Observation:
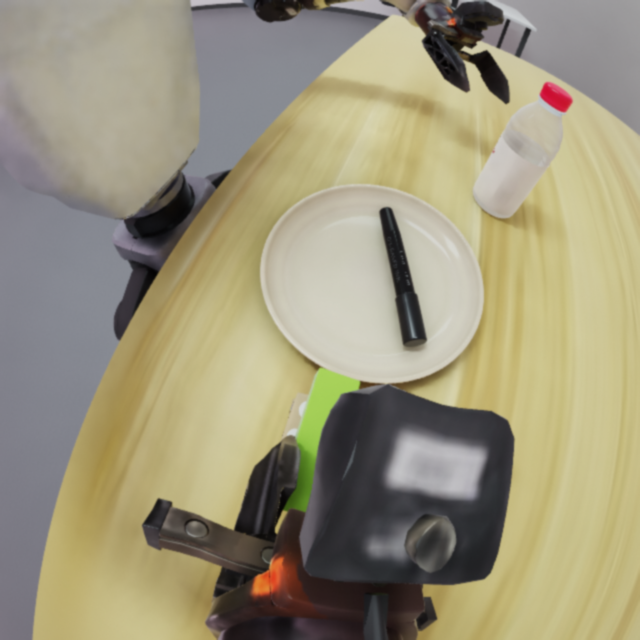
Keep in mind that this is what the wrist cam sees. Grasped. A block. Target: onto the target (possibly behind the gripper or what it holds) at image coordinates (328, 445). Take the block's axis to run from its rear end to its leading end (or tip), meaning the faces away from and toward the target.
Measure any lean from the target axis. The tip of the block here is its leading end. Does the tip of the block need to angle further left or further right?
Further right
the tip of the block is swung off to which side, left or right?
left
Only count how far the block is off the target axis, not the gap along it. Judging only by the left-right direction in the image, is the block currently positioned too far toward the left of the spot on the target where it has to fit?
Yes
